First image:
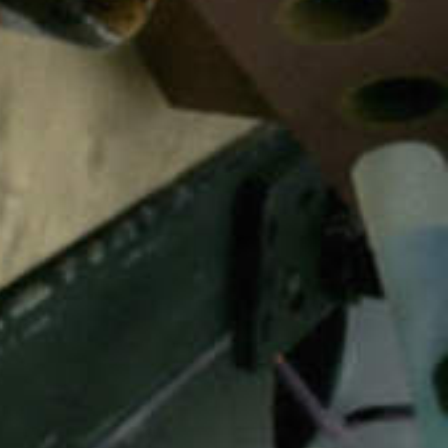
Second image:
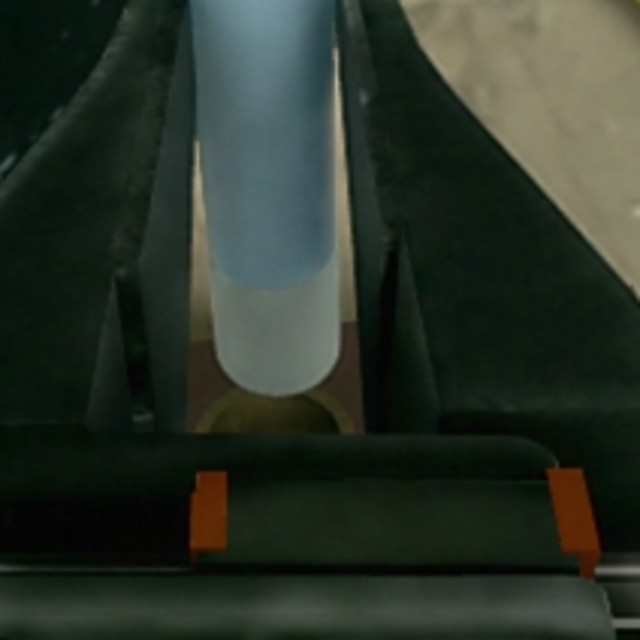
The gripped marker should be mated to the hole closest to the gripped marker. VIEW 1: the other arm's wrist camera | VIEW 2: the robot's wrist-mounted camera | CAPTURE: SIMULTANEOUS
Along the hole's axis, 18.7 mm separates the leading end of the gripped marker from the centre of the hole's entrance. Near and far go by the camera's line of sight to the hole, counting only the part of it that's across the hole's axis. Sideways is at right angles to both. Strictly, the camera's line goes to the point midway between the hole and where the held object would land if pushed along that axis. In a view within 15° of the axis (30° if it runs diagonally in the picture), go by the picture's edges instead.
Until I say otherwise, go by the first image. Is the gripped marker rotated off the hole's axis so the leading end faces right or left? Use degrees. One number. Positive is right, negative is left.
-4.1
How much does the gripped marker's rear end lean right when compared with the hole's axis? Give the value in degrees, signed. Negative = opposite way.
4.1
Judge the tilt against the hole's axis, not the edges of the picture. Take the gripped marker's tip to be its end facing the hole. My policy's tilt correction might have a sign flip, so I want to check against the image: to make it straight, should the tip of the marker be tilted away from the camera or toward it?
The tip should be tilted toward the camera.
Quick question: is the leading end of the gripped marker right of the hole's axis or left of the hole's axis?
Left
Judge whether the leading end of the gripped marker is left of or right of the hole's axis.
Left
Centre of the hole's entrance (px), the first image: (396, 100)
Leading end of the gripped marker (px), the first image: (396, 161)
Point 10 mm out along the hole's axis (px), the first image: (402, 133)
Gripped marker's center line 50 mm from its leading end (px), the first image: (443, 336)
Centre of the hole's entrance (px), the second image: (273, 439)
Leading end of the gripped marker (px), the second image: (278, 352)
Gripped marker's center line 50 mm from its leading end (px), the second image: (265, 120)
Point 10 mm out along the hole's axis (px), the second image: (270, 399)
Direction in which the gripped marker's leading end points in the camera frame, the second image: [0.08, 0.77, 0.63]
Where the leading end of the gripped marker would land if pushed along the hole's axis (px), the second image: (284, 428)
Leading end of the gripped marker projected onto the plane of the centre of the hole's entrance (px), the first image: (385, 98)
